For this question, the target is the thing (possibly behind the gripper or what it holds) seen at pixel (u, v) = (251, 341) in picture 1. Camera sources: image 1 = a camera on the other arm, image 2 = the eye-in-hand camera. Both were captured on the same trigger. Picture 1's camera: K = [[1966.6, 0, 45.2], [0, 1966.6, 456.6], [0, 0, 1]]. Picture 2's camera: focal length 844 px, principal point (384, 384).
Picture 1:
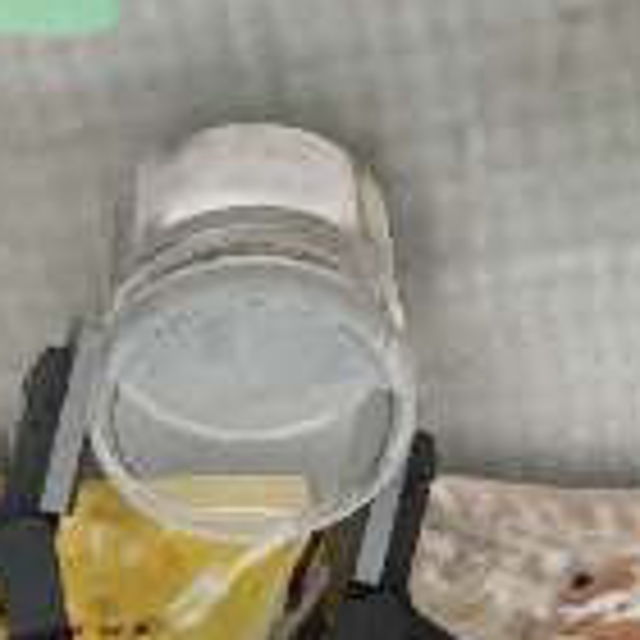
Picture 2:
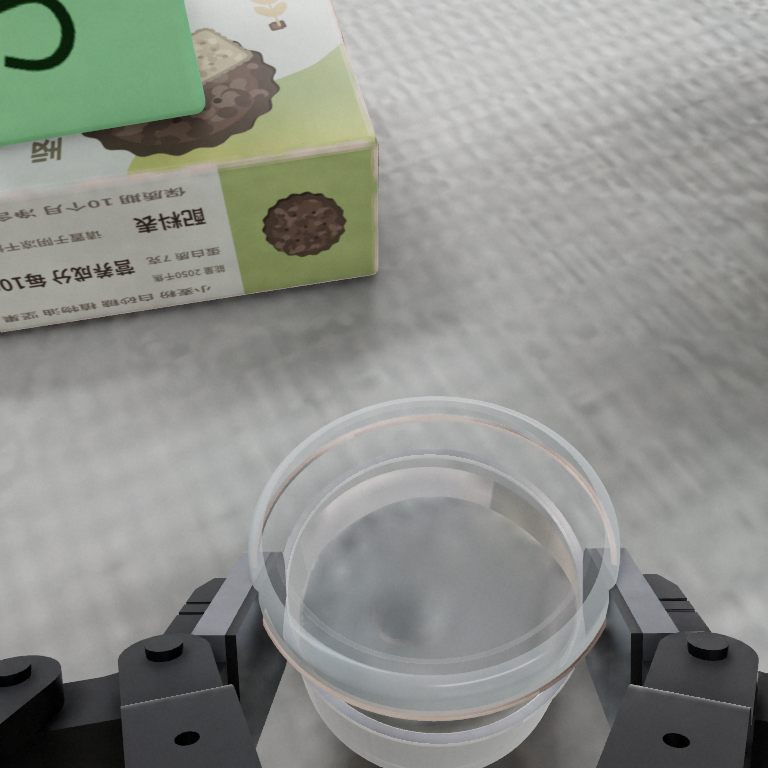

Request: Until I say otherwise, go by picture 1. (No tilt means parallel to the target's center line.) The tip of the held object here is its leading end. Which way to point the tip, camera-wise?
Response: Toward the camera.
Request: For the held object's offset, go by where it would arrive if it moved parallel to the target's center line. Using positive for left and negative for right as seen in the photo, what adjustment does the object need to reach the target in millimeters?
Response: -0.7 mm
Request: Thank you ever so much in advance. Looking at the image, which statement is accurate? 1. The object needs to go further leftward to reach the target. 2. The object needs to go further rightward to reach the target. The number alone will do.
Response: 2
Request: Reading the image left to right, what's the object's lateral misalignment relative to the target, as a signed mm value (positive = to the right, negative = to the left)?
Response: -0.7 mm
